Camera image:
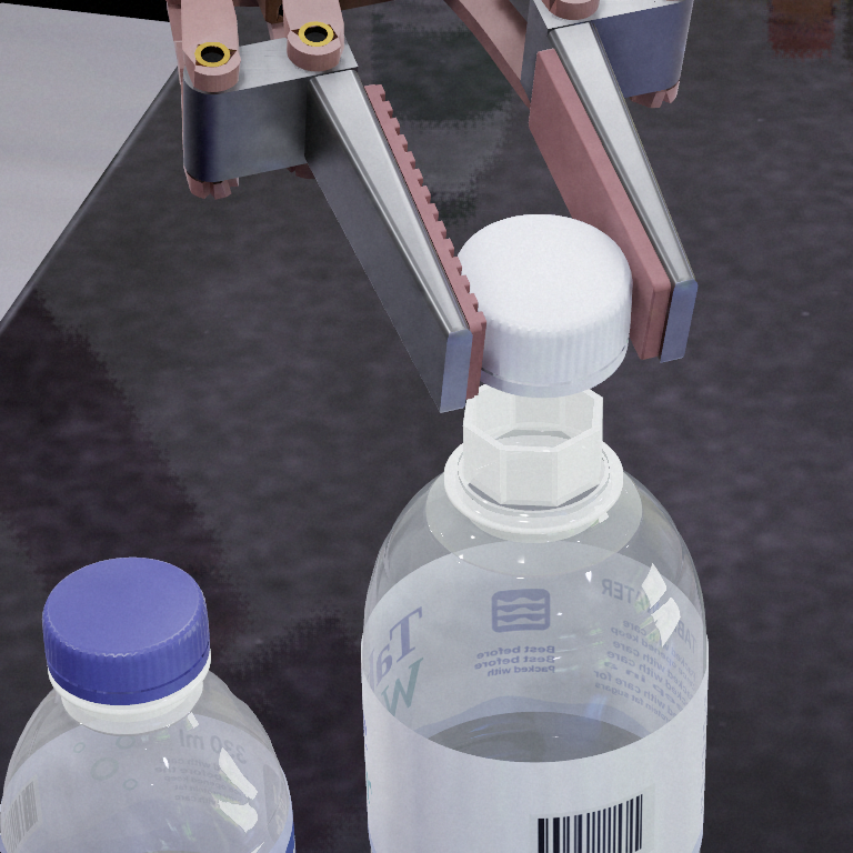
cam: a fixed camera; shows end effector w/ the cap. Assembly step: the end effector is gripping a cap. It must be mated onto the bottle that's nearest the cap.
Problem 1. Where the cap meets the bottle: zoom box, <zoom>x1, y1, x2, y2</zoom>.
<zoom>360, 190, 710, 540</zoom>
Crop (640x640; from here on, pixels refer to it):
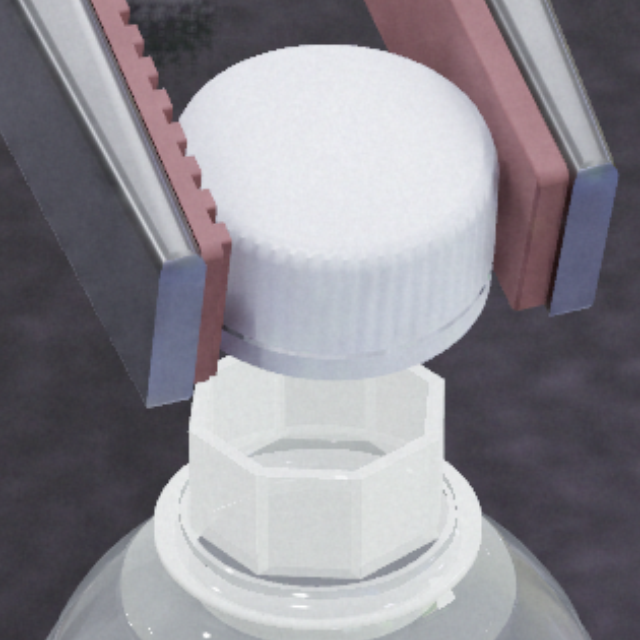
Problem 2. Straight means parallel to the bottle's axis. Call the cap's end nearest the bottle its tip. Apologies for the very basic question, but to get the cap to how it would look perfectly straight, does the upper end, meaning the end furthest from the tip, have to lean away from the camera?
Yes
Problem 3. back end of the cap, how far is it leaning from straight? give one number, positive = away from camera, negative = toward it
-9°
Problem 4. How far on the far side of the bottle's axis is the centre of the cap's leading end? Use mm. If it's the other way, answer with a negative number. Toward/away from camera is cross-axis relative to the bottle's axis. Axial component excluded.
2.1
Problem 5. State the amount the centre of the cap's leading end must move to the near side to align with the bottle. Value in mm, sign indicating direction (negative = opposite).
2.1
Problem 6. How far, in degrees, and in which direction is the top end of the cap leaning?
3° to the right
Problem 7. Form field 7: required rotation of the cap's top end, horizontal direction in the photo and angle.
Left, 3°
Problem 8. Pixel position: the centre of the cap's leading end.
(327, 266)
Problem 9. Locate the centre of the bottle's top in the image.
(316, 404)
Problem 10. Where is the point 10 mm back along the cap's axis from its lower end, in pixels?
(332, 186)
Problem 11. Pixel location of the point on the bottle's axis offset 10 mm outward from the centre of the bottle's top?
(316, 316)
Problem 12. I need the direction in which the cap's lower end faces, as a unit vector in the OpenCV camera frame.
[-0.02, 0.71, 0.71]
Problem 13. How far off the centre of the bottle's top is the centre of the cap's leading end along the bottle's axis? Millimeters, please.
14.2 mm
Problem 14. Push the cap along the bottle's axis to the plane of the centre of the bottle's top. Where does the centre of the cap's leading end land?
(328, 391)
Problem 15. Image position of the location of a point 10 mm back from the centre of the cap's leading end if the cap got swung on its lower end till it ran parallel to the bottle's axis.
(327, 175)
